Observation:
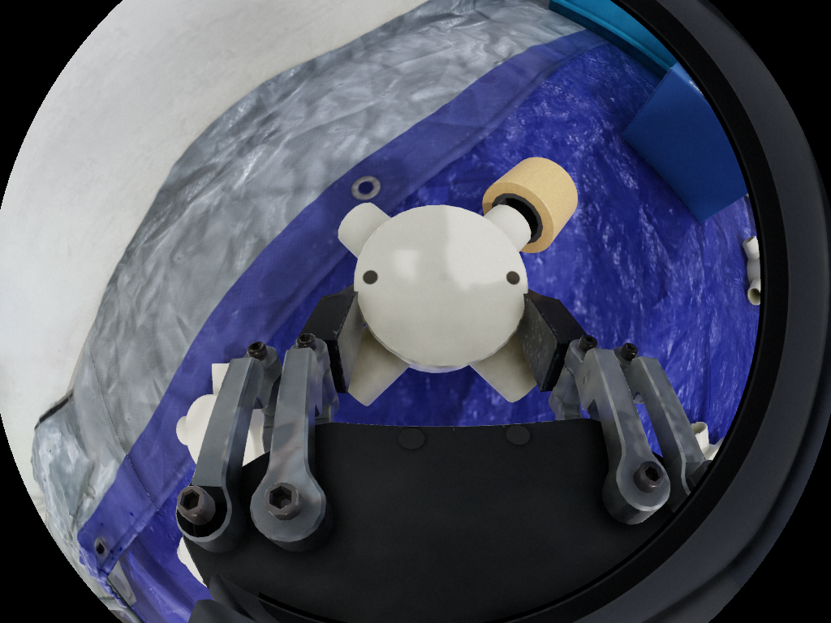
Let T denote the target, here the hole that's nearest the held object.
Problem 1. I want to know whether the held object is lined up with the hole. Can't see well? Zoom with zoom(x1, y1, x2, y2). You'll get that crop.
zoom(400, 150, 610, 360)
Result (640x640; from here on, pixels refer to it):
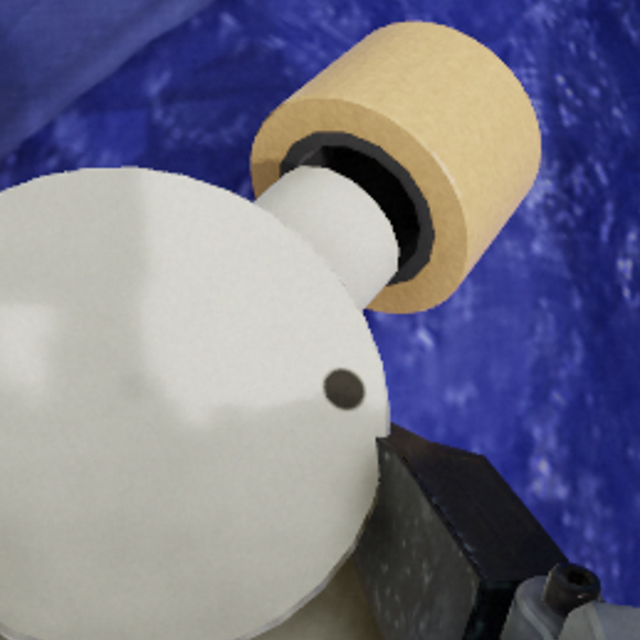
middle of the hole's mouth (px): [354, 211]
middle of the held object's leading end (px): [338, 226]
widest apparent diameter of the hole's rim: 148 px
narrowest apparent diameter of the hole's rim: 101 px
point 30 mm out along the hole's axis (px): [259, 308]
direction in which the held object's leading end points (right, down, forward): [0.70, -0.68, 0.20]
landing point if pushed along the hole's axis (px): [358, 206]
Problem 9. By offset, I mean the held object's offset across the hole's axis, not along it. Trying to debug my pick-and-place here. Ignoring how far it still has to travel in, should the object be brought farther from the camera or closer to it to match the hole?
Farther
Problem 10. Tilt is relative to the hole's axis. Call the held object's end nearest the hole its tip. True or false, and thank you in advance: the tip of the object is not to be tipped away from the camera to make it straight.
False
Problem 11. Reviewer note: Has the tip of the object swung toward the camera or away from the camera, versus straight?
The tip has swung 7° toward the camera.
